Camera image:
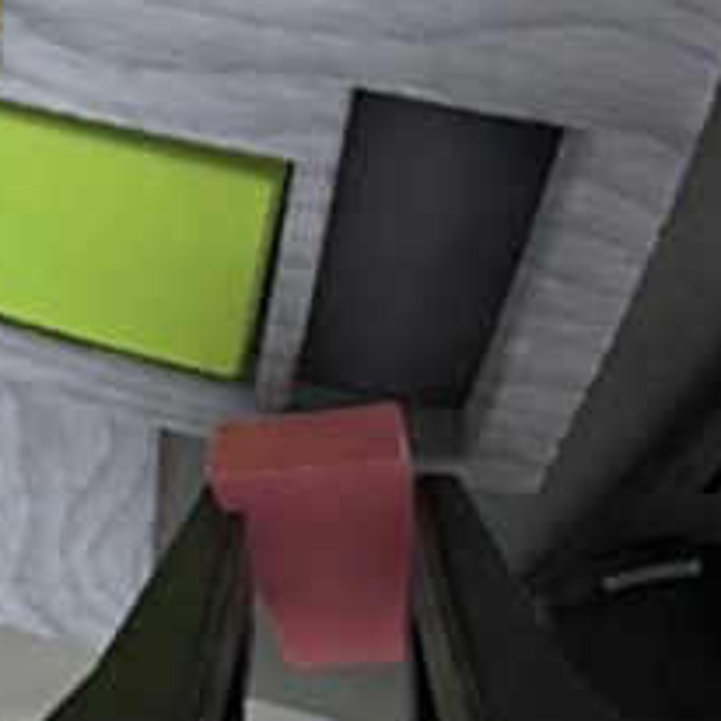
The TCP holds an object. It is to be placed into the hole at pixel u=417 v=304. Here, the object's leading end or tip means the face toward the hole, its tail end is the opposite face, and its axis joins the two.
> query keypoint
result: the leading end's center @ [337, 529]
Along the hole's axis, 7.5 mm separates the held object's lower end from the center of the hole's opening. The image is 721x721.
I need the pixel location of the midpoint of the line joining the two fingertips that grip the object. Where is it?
[330, 509]
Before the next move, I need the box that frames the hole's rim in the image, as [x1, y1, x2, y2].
[279, 85, 592, 461]
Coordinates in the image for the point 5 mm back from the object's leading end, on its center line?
[337, 564]
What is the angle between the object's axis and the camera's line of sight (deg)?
55°
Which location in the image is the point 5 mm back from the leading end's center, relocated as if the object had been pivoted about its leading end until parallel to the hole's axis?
[331, 563]
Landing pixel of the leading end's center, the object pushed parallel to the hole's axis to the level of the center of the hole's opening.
[344, 480]
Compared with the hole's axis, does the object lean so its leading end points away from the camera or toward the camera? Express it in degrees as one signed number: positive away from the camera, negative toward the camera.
1
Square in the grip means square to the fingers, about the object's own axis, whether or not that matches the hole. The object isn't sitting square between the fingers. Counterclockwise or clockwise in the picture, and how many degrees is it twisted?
Counterclockwise, 10°
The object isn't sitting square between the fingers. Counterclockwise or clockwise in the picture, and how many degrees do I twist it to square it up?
Clockwise, 10°
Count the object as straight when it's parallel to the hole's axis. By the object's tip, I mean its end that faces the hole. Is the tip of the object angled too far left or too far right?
Too far left
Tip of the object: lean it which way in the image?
Right
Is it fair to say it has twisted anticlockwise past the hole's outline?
Yes
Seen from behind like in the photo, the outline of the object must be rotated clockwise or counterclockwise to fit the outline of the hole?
clockwise
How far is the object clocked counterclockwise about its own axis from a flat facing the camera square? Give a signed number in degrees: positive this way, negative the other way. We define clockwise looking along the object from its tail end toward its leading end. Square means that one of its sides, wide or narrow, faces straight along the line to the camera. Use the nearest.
9
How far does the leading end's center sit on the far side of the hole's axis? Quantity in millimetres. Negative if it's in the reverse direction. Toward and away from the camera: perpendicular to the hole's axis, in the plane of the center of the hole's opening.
29.9
